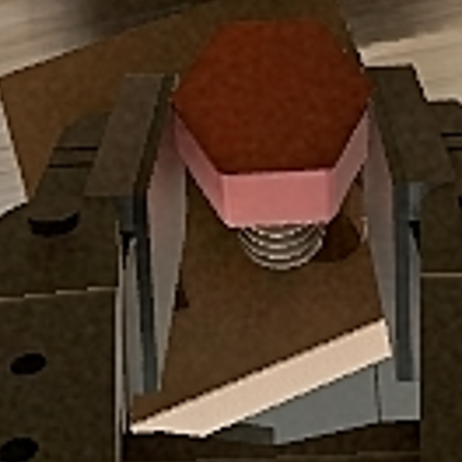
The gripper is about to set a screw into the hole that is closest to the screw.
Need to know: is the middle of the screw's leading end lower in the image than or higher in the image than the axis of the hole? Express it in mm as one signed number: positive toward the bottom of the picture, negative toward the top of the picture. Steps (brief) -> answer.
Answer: Leading end at (281, 229), hole at (324, 215)
Gap along the axis ≈ 3.8 mm
Pushed straight in, it lands at (281, 236)
Its miss has a component of 20.6 px toward the bottom of the picture
Scale that way ≈ 7.11 px/mm
Offset = 20.6 / 7.11 = 2.9 mm
Final answer: +2.9

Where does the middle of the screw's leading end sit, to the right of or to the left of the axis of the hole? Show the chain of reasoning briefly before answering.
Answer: Leading end at (281, 229), hole at (324, 215)
Gap along the axis ≈ 3.8 mm
Pushed straight in, it lands at (281, 236)
Its miss has a component of 43.5 px left
Scale that way ≈ 6.93 px/mm
Offset = 43.5 / 6.93 = 6.3 mm
Final answer: Left

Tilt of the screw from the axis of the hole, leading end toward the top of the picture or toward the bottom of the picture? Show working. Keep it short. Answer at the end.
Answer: Leading end at (281, 229)
30 mm back along its center line: (273, 109)
If it were straight, that would be at (281, 169)
The difference has a component of 62.3 px toward the top of the picture
At about 8.12 px/mm, that's 62.3 / 8.12 = 7.7 mm
Its rear end leans asin(7.7 / 30) = 15° that way, so its leading end points toward the bottom of the picture
Final answer: Down

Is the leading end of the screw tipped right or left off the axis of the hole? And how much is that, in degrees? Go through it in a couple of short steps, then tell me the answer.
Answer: Leading end at (281, 229)
30 mm back along its center line: (273, 109)
If it were straight, that would be at (281, 169)
The difference has a component of 8.0 px left
At about 8.23 px/mm, that's 8.0 / 8.23 = 1.0 mm
Its rear end leans asin(1.0 / 30) = 2° that way, so its leading end points right
Final answer: 2 deg right
